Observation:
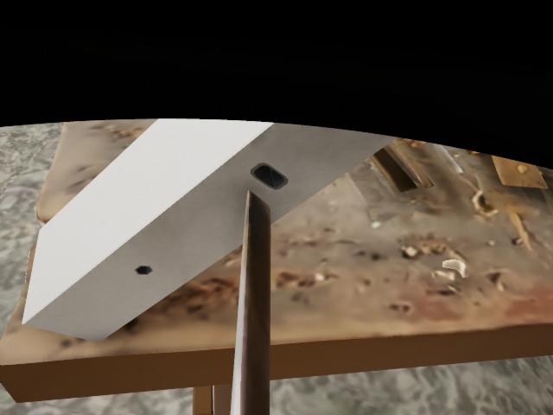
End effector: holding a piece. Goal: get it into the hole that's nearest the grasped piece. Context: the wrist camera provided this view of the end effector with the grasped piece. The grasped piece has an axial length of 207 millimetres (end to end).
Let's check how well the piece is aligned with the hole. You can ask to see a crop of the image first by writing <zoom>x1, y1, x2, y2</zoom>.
<zoom>150, 100, 350, 300</zoom>
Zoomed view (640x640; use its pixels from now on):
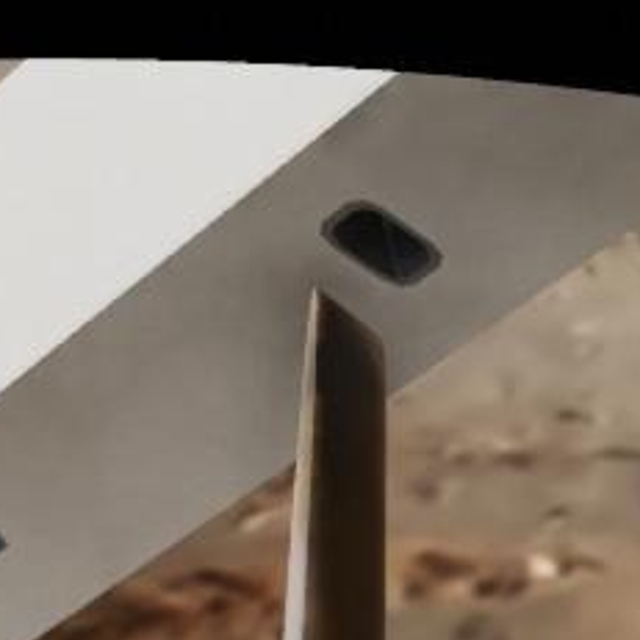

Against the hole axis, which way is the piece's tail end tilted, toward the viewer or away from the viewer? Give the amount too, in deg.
2° toward

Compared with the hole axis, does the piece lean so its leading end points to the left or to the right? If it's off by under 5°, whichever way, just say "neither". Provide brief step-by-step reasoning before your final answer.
Leading end at (349, 315)
20 mm back along its center line: (341, 504)
If it were straight, that would be at (388, 504)
The difference has a component of 46.6 px to the left
At about 12.83 px/mm, that's 46.6 / 12.83 = 3.6 mm
Its tail end leans asin(3.6 / 20) = 10° that way, so its leading end points to the right
=> Right

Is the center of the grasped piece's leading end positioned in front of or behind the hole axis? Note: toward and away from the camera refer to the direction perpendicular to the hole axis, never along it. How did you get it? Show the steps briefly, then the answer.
Leading end at (349, 315), hole at (382, 244)
Gap along the axis ≈ 8.0 mm
Pushed straight in, it lands at (335, 250)
Its miss has a component of 4.9 px toward the viewer
Scale that way ≈ 7.65 px/mm
Offset = 4.9 / 7.65 = 0.6 mm
=> In front

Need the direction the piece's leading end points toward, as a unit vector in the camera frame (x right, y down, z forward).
[0.01, -0.75, 0.66]
